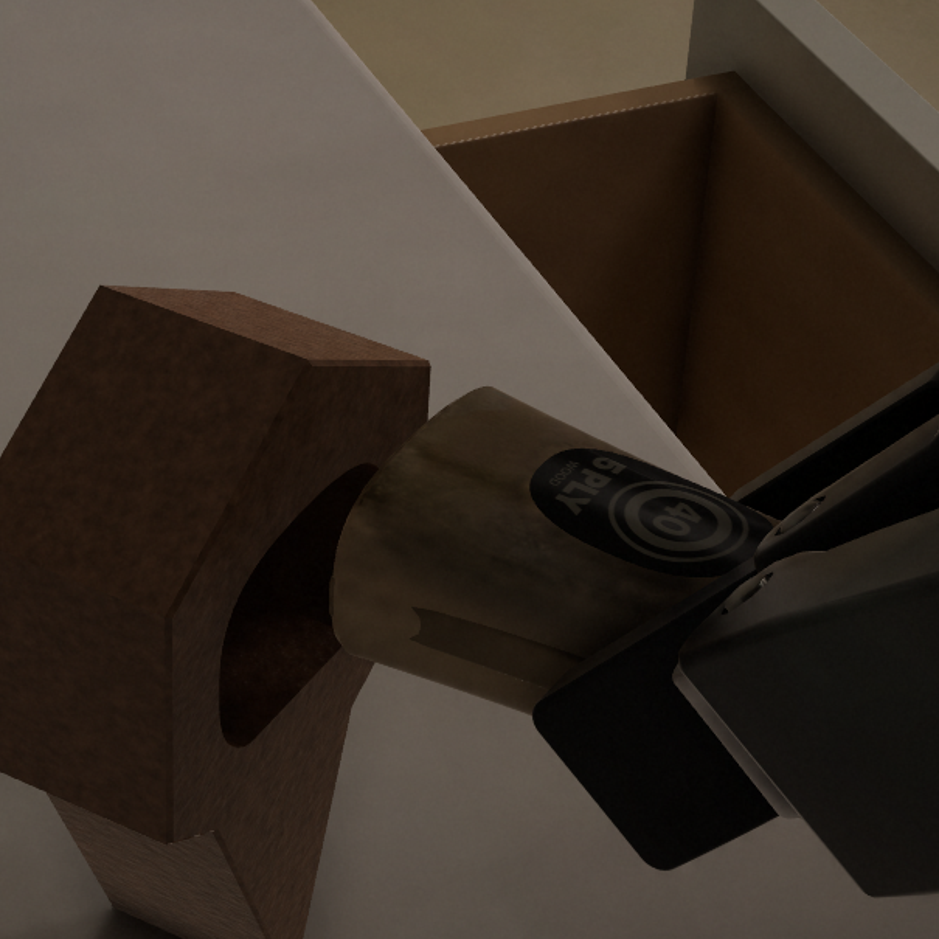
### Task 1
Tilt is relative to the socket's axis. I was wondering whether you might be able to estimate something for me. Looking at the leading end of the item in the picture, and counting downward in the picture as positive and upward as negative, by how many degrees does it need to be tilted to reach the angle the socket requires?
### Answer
+2°

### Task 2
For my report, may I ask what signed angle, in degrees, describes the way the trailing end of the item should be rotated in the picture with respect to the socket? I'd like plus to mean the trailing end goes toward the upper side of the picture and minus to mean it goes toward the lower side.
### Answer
+2°

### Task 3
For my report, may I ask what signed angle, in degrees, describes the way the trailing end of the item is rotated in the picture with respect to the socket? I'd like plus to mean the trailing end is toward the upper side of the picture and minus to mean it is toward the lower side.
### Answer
-2°

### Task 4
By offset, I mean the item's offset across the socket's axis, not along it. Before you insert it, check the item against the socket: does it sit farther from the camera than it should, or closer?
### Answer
Closer

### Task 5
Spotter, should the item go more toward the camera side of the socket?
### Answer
No

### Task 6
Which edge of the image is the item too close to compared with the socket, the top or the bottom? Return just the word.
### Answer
top

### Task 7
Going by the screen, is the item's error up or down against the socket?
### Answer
The error is up on the screen.

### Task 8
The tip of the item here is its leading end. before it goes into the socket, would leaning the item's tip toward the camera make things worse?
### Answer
no
